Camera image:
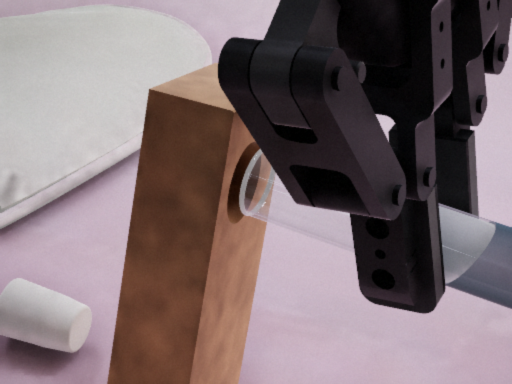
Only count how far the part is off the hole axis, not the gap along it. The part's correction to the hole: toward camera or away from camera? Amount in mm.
Toward camera, 2.9 mm.
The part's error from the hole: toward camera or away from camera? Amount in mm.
Away from camera, 2.9 mm.
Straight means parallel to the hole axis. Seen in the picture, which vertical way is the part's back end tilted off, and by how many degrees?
Down, 3°
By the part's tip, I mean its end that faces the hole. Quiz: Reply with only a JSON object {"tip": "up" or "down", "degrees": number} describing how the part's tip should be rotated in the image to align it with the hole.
{"tip": "down", "degrees": 3}
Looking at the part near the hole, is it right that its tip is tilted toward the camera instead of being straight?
No
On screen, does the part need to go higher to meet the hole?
No
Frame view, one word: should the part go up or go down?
down
